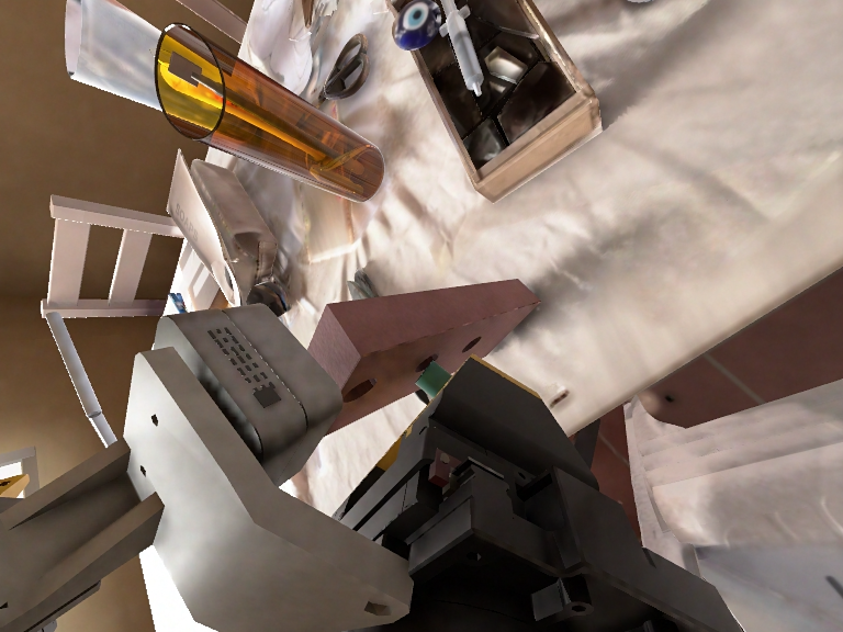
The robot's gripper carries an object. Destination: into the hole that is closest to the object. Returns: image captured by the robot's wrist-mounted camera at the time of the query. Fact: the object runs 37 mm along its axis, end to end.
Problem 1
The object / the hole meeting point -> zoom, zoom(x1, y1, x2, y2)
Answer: zoom(370, 320, 480, 430)
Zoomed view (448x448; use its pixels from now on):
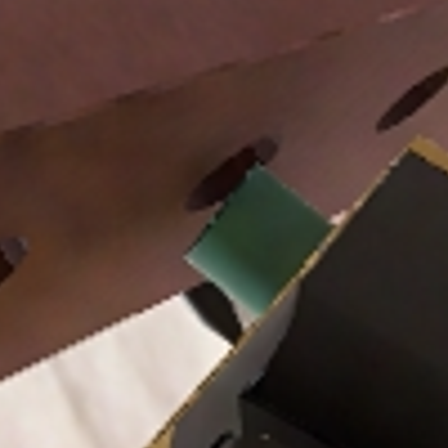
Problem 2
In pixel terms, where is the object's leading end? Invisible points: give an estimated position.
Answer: [220, 208]
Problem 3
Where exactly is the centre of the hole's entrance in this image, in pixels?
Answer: [234, 173]
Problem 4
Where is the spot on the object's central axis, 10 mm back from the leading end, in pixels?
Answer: [282, 258]
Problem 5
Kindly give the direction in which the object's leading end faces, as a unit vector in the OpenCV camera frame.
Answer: [-0.78, -0.61, 0.11]
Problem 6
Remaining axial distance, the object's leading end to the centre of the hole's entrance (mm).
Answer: 5.6 mm
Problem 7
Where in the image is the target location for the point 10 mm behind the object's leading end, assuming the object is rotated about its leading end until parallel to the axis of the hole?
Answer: [267, 272]
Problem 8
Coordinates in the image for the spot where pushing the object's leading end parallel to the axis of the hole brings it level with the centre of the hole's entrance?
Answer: [194, 173]
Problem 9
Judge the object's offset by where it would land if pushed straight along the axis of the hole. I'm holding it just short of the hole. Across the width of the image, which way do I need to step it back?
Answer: To the right.
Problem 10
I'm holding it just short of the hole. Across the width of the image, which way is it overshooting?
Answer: To the left.
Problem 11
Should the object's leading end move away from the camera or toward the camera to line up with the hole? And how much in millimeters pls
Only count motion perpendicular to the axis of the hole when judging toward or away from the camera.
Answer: Hard to tell from this view: somewhere between 4.0 mm away and 15.0 mm away. I'd look again from closer, or from another side.
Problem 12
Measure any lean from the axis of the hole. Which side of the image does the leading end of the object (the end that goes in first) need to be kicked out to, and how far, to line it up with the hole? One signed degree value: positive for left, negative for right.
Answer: -14°
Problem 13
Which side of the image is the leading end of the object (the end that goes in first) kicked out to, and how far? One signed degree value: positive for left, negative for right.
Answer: 14°
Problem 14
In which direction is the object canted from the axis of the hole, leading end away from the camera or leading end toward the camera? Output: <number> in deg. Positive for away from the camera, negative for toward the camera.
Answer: -14
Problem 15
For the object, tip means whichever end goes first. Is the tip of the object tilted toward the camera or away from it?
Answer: toward
